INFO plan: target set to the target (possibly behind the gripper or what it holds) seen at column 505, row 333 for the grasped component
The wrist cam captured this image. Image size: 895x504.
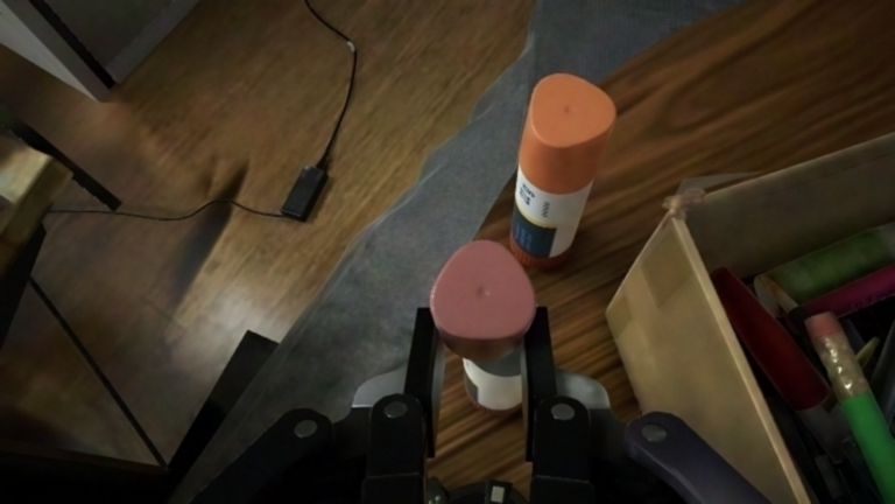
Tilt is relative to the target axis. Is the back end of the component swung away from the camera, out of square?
No
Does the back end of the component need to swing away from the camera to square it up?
Yes
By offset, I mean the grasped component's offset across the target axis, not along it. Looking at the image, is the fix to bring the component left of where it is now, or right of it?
The fix is to bring it right.
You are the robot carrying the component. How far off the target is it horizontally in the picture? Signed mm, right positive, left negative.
-7.3 mm
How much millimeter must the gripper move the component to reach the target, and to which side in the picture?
7.3 mm to the right
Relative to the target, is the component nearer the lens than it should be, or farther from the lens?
Farther
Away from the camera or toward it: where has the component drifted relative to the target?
Away from it
